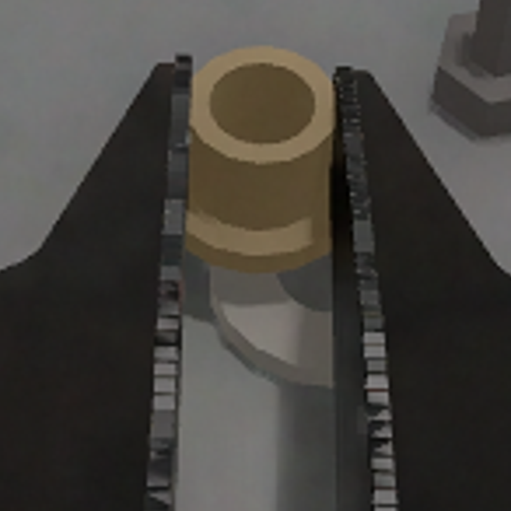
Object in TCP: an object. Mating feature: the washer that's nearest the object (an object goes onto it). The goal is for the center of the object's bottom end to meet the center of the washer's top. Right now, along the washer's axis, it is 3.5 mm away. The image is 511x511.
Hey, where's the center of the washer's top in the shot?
x=328, y=269

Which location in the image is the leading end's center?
x=257, y=189

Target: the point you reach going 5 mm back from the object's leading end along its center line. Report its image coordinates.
x=260, y=142

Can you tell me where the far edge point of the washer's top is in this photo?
x=336, y=176

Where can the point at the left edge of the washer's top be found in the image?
x=210, y=257

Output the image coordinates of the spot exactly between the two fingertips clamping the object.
x=261, y=77

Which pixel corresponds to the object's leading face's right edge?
x=360, y=199

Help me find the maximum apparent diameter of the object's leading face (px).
203

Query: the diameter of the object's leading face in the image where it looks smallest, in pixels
160

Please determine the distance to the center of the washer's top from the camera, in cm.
15.4 cm

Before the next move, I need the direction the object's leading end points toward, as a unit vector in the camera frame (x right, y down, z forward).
[-0.06, 0.71, 0.70]

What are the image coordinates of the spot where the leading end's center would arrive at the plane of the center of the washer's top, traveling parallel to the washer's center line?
x=255, y=220

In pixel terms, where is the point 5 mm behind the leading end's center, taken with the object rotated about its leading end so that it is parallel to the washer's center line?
x=261, y=143

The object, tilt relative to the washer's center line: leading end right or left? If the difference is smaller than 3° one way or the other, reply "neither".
neither

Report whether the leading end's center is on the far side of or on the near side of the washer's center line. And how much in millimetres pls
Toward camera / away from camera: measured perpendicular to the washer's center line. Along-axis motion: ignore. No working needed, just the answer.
3 mm to the far side

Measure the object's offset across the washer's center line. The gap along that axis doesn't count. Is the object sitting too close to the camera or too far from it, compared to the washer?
Too far

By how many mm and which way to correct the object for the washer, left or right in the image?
5 mm right

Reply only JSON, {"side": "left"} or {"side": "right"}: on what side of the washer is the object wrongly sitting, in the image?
{"side": "left"}
